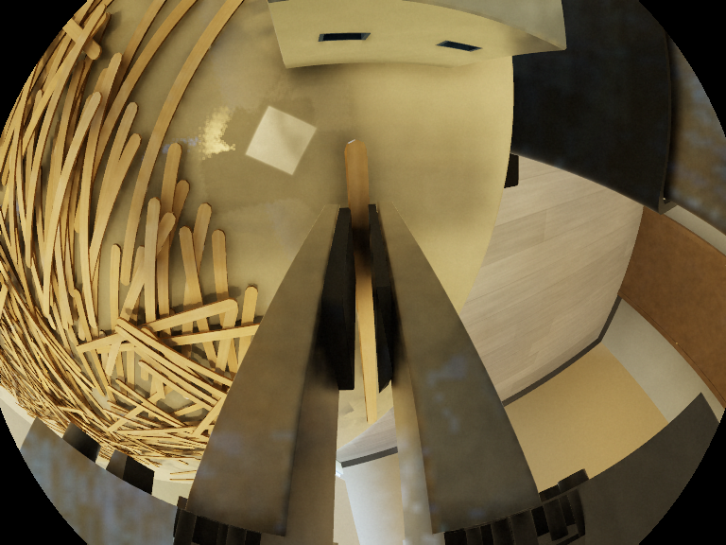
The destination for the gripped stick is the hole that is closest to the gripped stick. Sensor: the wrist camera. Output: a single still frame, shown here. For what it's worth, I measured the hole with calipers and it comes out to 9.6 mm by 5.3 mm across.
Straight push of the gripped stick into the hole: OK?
Not yet. Twist the gripped stick 15° counterclockwise, as seen from its rear end. Then guide it straight in.

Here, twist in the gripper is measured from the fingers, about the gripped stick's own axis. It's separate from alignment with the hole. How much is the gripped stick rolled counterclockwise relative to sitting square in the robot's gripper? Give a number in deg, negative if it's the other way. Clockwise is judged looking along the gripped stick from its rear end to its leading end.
-27
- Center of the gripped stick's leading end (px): (355, 139)
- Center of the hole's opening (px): (343, 36)
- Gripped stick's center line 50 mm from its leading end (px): (364, 301)
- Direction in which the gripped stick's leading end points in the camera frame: [-0.05, -0.85, -0.53]
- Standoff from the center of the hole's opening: 27 mm
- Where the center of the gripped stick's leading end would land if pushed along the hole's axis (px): (347, 37)
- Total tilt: 1°
